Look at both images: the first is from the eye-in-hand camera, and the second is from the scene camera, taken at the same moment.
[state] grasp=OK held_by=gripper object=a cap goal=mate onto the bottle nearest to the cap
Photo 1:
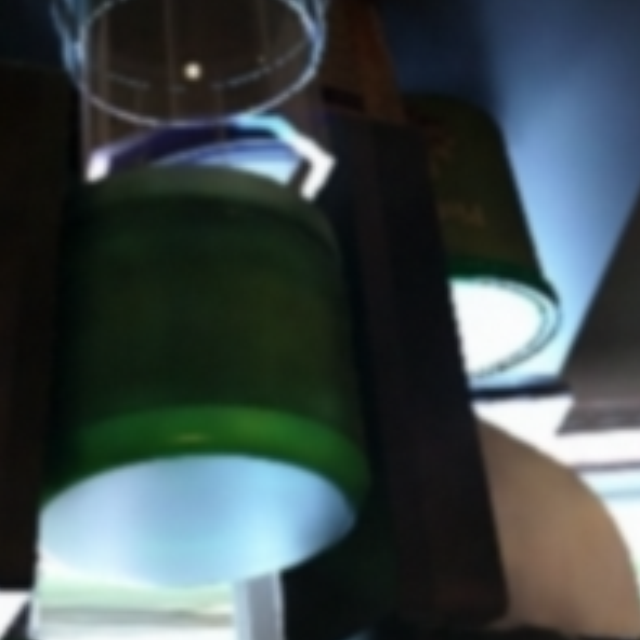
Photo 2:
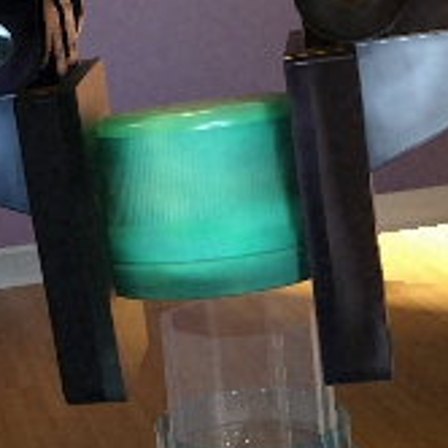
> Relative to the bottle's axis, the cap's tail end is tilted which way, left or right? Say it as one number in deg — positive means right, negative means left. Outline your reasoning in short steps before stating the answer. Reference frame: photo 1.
Leading end at (175, 260)
20 mm back along its center line: (191, 516)
If it were straight, that would be at (192, 527)
The difference has a component of 0.3 px right
At about 14.8 px/mm, that's 0.3 / 14.8 = 0.0 mm
Its tail end leans asin(0.0 / 20) = 0° that way
=> 0
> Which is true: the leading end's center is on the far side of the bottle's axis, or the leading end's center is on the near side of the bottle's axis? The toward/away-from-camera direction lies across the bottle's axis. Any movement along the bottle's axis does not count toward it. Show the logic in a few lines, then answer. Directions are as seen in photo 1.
Photo 1: leading end at (175, 260), bottle at (206, 182)
Photo 2: leading end at (217, 279), bottle at (241, 315)
Let g be the gap along the axis, d the offset away from photo 1's camera, and s the offset to the right in photo 1
s ≈ -2.9 mm
In photo 1 it looks 5.9 mm out along the axis: 0.86 g + 0.51 d + 0.01 s = 5.9
In photo 2 it looks 4.5 mm out along the axis: 0.96 g - 0.28 d + 0.07 s = 4.5
Solving: g = 5.6 mm, d = 2.3 mm
=> far side
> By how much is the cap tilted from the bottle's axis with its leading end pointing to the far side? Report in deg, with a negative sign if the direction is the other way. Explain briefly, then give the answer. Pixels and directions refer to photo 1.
Leading end at (175, 260)
20 mm back along its center line: (191, 516)
If it were straight, that would be at (192, 527)
The difference has a component of 9.7 px to the near side
At about 4.58 px/mm, that's 9.7 / 4.58 = 2.1 mm
Its tail end leans asin(2.1 / 20) = 6° that way, so its leading end points to the far side
=> 6
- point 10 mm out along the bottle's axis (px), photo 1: (216, 297)
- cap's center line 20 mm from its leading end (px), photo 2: (198, 110)
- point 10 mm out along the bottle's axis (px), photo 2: (234, 234)
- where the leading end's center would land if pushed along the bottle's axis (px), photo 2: (222, 324)
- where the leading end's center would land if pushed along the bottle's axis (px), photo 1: (171, 199)
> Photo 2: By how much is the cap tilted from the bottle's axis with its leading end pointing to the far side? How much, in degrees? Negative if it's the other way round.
-6
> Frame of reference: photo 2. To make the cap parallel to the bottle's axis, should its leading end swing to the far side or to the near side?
far side
